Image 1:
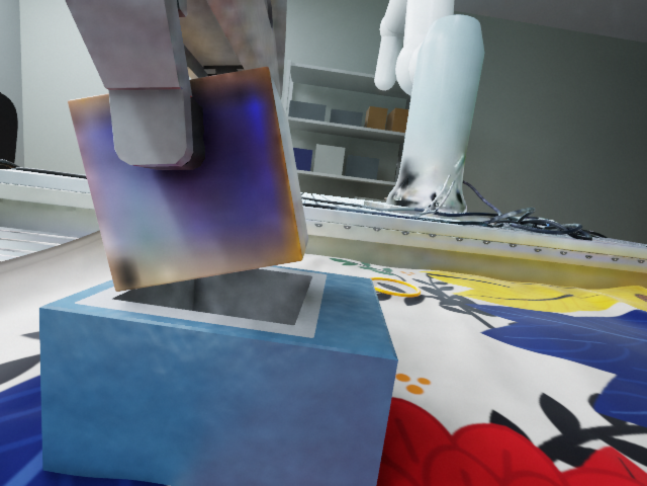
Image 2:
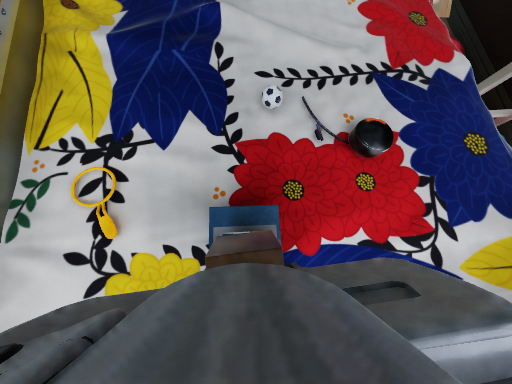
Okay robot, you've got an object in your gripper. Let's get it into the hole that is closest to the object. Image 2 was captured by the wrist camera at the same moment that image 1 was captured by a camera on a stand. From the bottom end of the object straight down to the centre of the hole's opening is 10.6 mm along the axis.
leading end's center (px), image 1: (234, 260)
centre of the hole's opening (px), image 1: (233, 285)
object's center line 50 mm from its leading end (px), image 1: (207, 132)
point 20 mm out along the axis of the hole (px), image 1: (237, 236)
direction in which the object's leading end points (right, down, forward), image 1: [0.16, 0.98, 0.12]
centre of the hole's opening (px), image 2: (246, 259)
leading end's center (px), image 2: (247, 260)
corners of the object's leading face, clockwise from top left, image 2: (216, 236), (271, 229), (277, 283), (222, 291)
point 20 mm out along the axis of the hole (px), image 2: (246, 260)
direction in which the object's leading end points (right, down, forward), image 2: [-0.05, -0.03, 1.00]
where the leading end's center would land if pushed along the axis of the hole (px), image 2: (247, 259)
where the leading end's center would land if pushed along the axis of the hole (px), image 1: (232, 285)
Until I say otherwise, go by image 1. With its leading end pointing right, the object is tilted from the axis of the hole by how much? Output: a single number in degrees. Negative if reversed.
+15
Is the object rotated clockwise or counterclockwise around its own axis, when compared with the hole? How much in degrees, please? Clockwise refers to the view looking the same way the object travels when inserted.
counterclockwise, 4°
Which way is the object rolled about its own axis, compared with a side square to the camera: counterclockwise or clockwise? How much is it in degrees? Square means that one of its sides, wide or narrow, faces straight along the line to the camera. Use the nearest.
clockwise, 16°
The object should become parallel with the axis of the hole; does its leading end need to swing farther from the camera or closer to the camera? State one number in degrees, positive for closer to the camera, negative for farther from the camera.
-7
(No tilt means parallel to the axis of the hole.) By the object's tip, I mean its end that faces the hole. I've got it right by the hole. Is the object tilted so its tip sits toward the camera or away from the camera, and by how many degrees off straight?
Tip toward the camera, 7°
